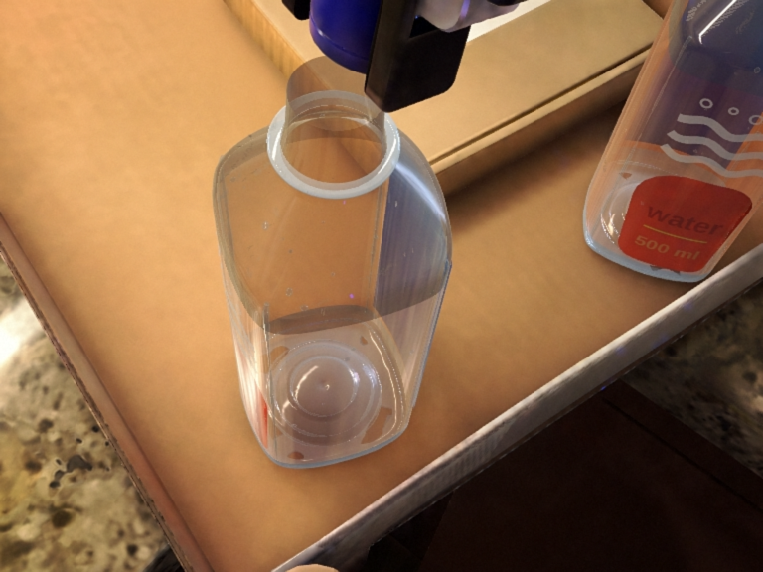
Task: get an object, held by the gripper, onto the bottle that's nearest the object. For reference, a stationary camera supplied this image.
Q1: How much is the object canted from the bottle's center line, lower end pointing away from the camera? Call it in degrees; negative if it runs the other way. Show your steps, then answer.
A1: Lower end at x=371, y=39
10 mm back along its center line: x=381, y=1
If it were straight, that would be at x=374, y=6
The difference has a component of 6.4 px away from the camera
At about 3.23 px/mm, that's 6.4 / 3.23 = 2.0 mm
Its tail end leans asin(2.0 / 10) = 12° that way, so its lower end points toward the camera
=> -12
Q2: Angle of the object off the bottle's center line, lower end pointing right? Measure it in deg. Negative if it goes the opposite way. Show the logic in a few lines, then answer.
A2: Lower end at x=371, y=39
10 mm back along its center line: x=381, y=1
If it were straight, that would be at x=374, y=6
The difference has a component of 6.3 px right
At about 4.53 px/mm, that's 6.3 / 4.53 = 1.4 mm
Its tail end leans asin(1.4 / 10) = 8° that way, so its lower end points left
=> -8
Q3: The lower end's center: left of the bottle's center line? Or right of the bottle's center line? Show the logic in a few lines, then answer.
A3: Lower end at x=371, y=39, bottle at x=336, y=91
Gap along the axis ≈ 7.5 mm
Pushed straight on, it lands at x=369, y=62
Its miss has a component of 31.3 px right
Scale that way ≈ 4.28 px/mm
Offset = 31.3 / 4.28 = 7.3 mm
=> right
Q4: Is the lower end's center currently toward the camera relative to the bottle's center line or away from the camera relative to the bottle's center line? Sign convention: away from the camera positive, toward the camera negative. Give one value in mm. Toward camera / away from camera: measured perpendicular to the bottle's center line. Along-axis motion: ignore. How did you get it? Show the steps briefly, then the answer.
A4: Lower end at x=371, y=39, bottle at x=336, y=91
Gap along the axis ≈ 7.5 mm
Pushed straight on, it lands at x=369, y=62
Its miss has a component of 31.4 px away from the camera
Scale that way ≈ 3.22 px/mm
Offset = 31.4 / 3.22 = 9.8 mm
=> 9.8
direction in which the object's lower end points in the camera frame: [-0.22, 0.64, 0.73]
